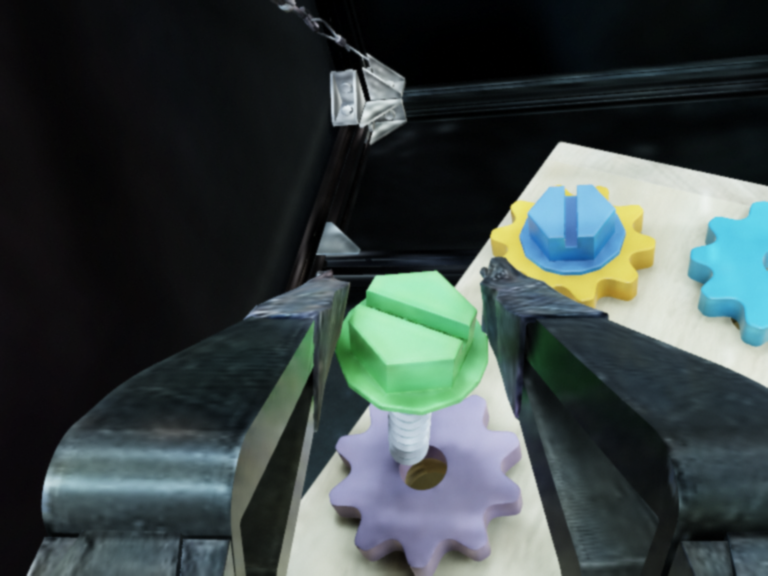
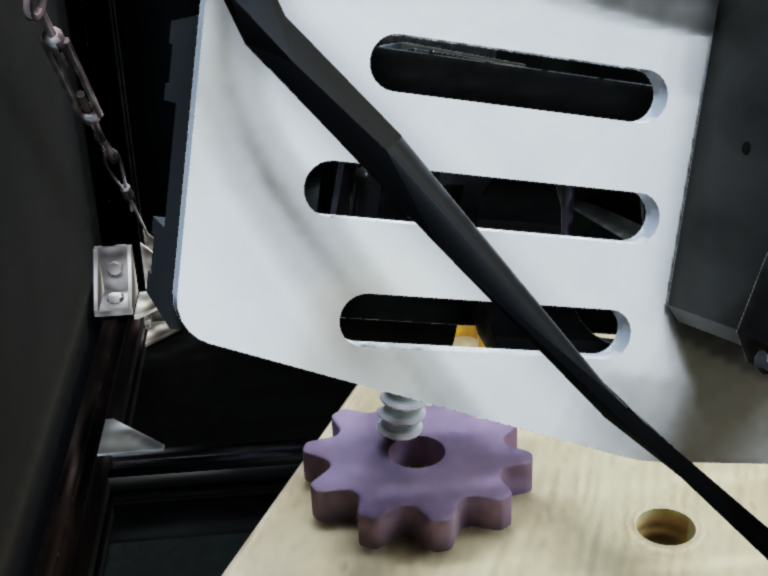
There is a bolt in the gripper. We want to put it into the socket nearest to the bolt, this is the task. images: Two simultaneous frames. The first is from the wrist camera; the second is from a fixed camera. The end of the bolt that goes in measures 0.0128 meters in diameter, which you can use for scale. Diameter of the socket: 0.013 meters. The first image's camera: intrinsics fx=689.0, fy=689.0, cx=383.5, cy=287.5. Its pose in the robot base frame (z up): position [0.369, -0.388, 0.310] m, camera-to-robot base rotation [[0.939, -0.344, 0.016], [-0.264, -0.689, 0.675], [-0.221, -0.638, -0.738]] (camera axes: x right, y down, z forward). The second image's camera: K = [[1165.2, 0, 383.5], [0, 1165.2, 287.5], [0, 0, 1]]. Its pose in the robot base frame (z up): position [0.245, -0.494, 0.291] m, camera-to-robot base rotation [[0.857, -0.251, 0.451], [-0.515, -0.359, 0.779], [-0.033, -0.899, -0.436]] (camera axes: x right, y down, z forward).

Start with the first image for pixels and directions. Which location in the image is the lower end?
(408, 448)

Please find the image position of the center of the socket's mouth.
(423, 466)

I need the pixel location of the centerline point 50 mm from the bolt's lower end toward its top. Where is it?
(412, 343)

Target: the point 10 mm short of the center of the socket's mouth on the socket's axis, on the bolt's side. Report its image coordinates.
(416, 449)

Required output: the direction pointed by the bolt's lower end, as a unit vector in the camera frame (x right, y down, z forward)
[0.01, 0.64, 0.77]

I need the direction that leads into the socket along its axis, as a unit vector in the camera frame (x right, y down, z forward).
[0.22, 0.64, 0.74]

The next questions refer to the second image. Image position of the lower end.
(398, 431)

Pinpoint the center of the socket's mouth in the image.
(416, 451)

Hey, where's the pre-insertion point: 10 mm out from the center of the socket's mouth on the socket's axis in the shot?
(415, 415)

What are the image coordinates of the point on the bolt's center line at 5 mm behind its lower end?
(402, 413)

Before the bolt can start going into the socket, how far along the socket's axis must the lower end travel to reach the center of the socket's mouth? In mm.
3.7 mm

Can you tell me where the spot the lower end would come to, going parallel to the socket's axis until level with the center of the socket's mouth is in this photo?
(398, 444)

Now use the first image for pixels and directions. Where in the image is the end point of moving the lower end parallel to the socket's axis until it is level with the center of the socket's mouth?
(411, 454)

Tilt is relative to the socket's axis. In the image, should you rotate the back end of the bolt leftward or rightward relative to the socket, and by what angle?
Leftward, 11°

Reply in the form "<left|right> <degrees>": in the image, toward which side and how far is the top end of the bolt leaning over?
right 11

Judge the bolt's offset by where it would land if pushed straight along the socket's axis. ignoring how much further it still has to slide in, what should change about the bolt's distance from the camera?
make it closer

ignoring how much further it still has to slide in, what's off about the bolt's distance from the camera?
it's too far

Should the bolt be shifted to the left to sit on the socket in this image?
No

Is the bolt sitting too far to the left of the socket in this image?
Yes

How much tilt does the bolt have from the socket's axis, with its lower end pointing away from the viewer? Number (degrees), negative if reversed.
+5

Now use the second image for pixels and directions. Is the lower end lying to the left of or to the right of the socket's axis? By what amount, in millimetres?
left, 4.2 mm

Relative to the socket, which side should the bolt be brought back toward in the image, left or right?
Right
